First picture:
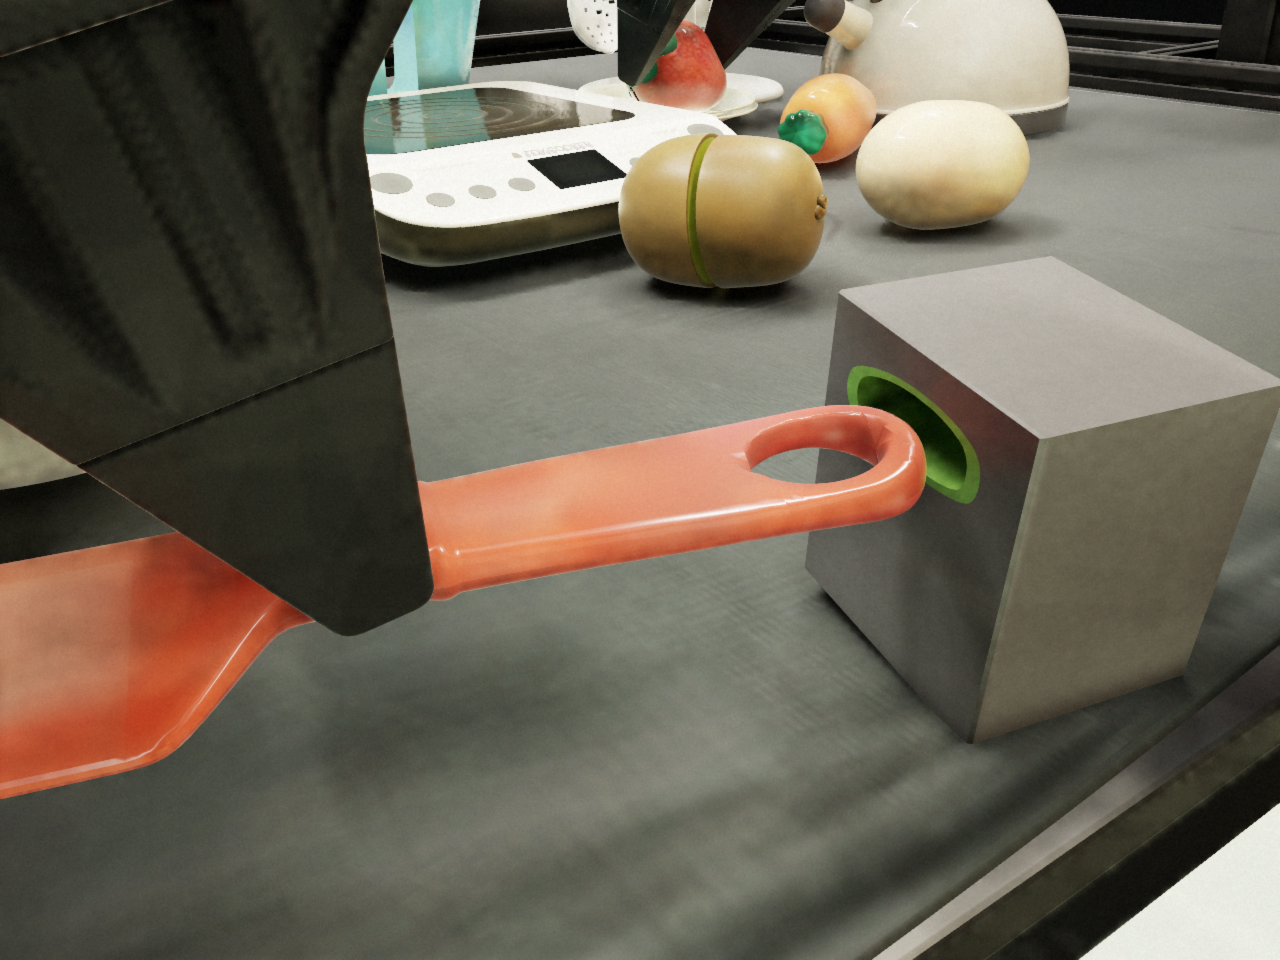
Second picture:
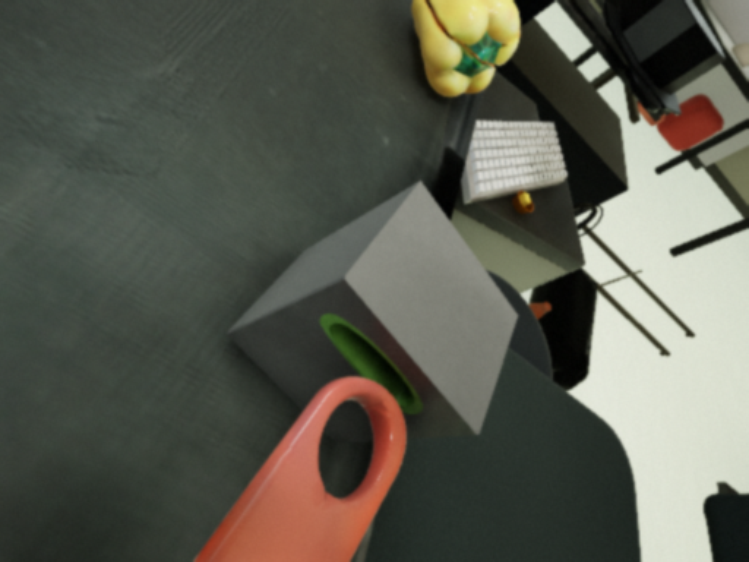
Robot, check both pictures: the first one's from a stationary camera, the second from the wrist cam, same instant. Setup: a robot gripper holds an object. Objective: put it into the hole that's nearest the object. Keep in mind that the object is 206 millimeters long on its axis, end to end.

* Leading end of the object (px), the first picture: (910, 445)
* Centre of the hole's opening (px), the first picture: (908, 426)
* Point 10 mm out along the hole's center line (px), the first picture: (847, 439)
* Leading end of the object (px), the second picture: (382, 393)
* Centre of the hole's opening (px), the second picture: (373, 366)
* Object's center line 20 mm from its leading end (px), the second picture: (335, 474)
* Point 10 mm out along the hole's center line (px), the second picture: (351, 402)
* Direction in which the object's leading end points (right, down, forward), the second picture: [0.45, -0.59, 0.67]
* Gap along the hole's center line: 3.3 mm
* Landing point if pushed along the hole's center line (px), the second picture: (388, 381)
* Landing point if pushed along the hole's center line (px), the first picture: (930, 441)

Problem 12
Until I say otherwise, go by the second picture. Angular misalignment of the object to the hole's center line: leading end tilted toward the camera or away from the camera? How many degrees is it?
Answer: 0.5° away

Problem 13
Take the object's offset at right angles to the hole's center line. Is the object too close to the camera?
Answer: No.

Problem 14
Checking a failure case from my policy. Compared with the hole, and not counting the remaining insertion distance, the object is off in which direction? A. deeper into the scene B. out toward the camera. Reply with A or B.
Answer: A

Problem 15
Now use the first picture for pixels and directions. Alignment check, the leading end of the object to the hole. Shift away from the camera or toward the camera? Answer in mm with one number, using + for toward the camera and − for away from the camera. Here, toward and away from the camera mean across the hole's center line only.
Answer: -4.5

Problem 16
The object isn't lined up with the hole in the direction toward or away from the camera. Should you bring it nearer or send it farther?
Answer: Farther
